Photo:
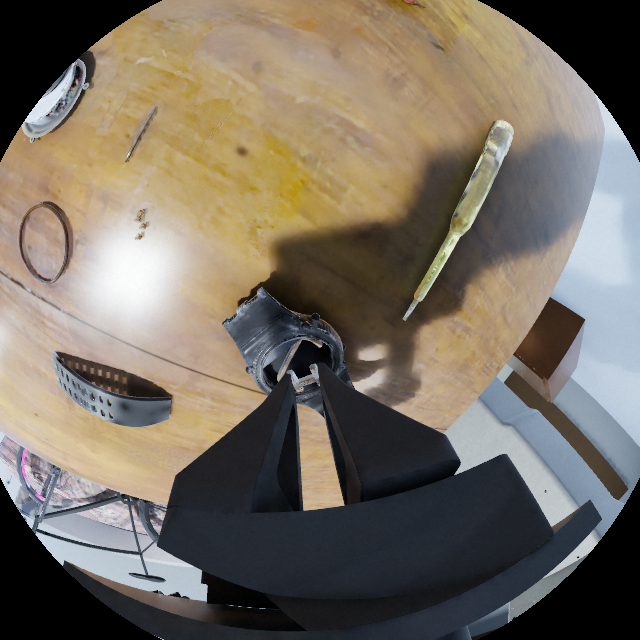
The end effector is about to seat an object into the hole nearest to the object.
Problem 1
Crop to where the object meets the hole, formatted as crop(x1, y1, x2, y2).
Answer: crop(210, 310, 350, 450)
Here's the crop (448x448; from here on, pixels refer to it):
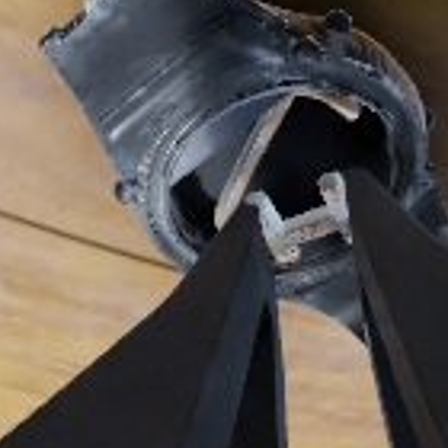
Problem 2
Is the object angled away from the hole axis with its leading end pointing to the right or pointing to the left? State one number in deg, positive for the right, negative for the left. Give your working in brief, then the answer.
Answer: Leading end at [307, 211]
10 mm back along its center line: [312, 260]
If it were straight, that would be at [324, 258]
The difference has a component of 11.9 px to the left
At about 7.32 px/mm, that's 11.9 / 7.32 = 1.6 mm
Its tail end leans asin(1.6 / 10) = 9° that way, so its leading end points to the right
Final answer: 9
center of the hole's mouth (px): [288, 190]
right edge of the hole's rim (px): [400, 151]
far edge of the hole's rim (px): [315, 265]
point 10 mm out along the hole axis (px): [303, 235]
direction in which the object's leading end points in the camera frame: [-0.12, -0.50, 0.86]
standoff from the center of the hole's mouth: 5.3 mm
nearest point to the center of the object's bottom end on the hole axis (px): [296, 213]
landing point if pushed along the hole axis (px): [298, 188]
